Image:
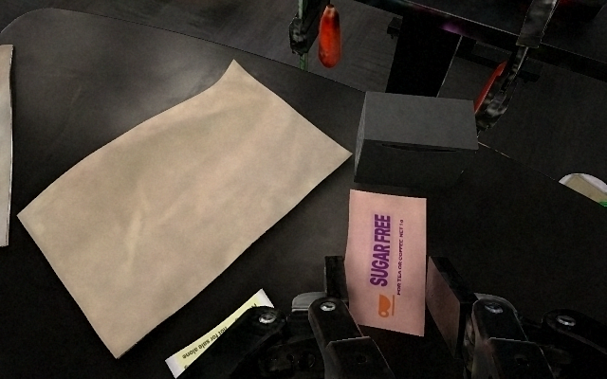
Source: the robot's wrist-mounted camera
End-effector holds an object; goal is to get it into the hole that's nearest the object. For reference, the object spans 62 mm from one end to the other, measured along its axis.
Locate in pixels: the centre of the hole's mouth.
[418, 149]
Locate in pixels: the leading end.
[387, 194]
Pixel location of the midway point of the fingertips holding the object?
[382, 276]
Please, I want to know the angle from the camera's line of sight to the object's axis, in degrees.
63°
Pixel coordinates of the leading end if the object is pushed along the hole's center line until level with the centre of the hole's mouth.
[388, 147]
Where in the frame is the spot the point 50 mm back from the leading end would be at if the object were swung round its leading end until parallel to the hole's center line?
[386, 301]
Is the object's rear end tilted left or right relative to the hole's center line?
left
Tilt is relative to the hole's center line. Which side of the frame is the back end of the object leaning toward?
Left
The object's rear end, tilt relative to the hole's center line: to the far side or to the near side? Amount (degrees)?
far side, 1°
